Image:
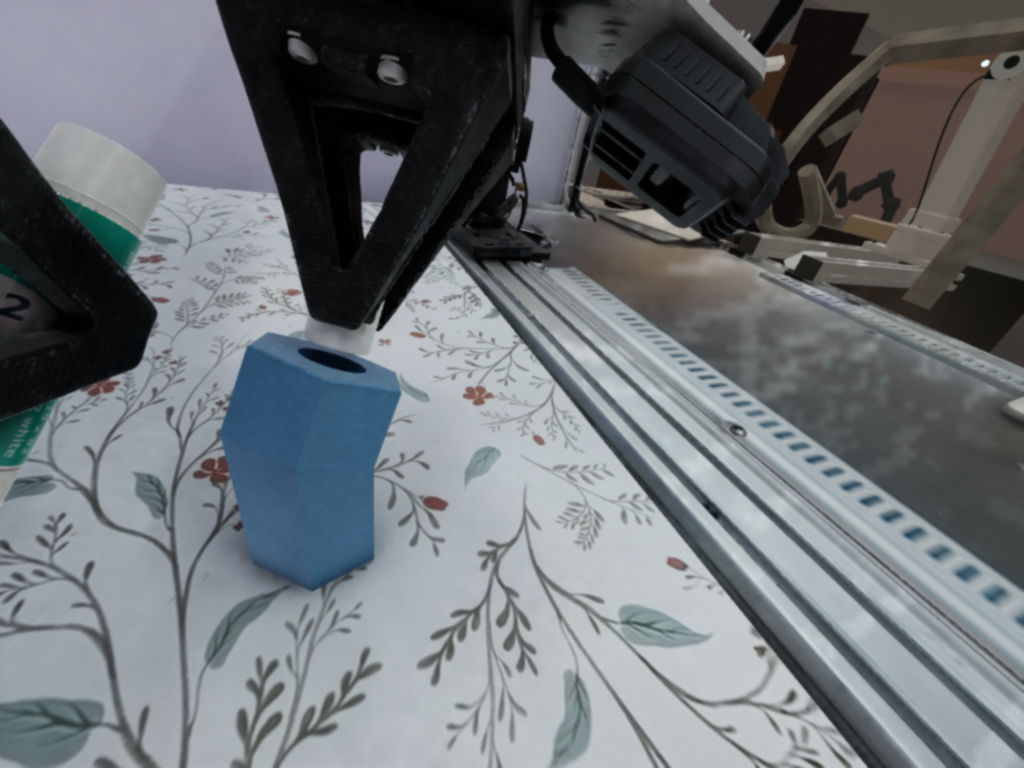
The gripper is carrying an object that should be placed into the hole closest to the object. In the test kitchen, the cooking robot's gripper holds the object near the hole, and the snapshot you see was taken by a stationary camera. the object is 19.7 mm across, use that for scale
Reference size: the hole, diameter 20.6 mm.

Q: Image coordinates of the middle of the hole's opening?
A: (333, 360)

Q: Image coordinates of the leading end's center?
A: (336, 345)

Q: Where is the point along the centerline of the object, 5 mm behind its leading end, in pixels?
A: (341, 329)

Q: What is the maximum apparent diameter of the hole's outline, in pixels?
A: 72

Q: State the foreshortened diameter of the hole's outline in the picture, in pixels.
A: 14

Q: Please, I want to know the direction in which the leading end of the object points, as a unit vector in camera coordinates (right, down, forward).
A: [-0.31, 0.94, 0.12]

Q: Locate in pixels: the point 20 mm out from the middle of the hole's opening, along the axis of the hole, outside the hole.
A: (353, 299)

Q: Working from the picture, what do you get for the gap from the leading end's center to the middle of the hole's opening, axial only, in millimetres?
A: 5

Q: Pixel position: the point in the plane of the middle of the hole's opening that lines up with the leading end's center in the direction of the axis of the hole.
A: (331, 360)

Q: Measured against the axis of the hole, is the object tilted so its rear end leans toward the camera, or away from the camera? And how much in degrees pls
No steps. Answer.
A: 2 degrees away

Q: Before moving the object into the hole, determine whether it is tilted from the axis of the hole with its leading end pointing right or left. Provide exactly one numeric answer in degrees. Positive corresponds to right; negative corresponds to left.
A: +3

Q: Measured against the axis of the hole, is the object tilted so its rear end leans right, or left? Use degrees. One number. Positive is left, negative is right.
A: +3

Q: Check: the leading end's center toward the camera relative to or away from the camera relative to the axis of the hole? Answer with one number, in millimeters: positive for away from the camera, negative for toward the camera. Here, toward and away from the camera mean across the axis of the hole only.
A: 0

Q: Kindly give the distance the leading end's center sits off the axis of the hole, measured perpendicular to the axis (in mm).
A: 0
